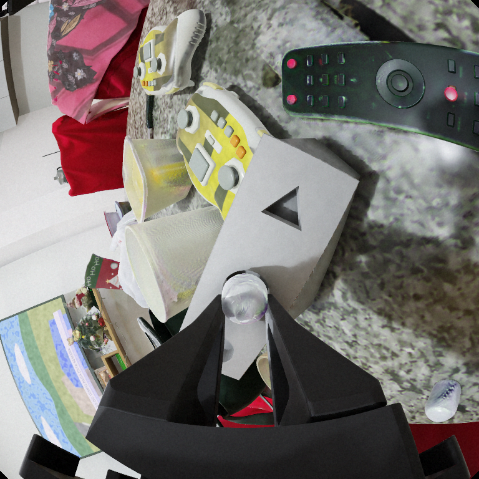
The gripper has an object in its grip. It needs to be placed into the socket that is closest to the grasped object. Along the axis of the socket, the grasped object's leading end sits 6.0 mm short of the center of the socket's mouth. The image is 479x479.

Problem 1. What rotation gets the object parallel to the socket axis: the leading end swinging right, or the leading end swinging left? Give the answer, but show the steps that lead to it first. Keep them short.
Leading end at (244, 292)
20 mm back along its center line: (244, 314)
If it were straight, that would be at (239, 314)
The difference has a component of 4.5 px right
At about 2.3 px/mm, that's 4.5 / 2.3 = 2.0 mm
Its rear end leans asin(2.0 / 20) = 6° that way, so its leading end points left
So: Right
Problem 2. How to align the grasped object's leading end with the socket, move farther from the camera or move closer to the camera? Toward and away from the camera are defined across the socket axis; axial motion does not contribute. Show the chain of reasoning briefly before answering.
Leading end at (244, 292), socket at (245, 292)
Gap along the axis ≈ 6.0 mm
Pushed straight in, it lands at (246, 287)
Its miss has a component of 4.4 px closer to the camera
Scale that way ≈ 1.63 px/mm
Offset = 4.4 / 1.63 = 2.7 mm
So: Farther
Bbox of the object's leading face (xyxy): [222, 272, 267, 311]
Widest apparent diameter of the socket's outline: 47 px
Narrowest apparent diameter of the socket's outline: 41 px
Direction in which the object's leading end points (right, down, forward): [0.03, -0.26, 0.96]
